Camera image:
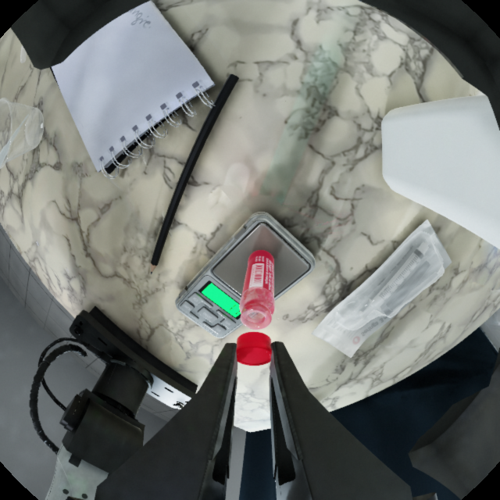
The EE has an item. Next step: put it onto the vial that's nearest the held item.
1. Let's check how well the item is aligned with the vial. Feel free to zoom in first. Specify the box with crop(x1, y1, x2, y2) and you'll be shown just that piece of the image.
crop(210, 280, 310, 380)
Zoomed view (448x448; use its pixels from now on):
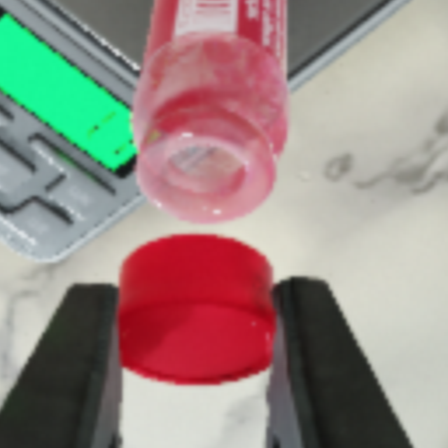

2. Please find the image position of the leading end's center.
(196, 274)

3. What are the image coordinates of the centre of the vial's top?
(204, 179)

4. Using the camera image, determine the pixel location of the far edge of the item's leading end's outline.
(192, 312)

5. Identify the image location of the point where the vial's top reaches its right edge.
(275, 185)

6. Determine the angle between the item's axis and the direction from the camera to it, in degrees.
57°

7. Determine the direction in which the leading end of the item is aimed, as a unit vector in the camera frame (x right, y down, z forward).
[0.02, -0.56, 0.83]

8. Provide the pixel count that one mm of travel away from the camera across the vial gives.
6.4

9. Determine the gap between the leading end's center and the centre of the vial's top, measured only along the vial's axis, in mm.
11.4 mm

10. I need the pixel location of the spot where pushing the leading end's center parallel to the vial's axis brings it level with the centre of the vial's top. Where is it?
(203, 199)

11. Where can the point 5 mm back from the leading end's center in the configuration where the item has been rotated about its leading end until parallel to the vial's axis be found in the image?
(193, 310)

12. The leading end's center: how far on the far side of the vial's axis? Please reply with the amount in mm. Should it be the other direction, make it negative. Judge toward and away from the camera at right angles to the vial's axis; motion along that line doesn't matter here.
3.2

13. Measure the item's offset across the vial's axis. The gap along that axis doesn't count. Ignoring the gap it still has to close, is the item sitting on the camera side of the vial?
No

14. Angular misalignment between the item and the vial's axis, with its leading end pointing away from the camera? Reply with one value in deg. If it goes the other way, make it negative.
-8

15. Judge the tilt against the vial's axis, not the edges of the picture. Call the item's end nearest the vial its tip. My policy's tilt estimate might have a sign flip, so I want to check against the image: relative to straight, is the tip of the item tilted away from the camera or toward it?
The tip is tilted toward the camera.
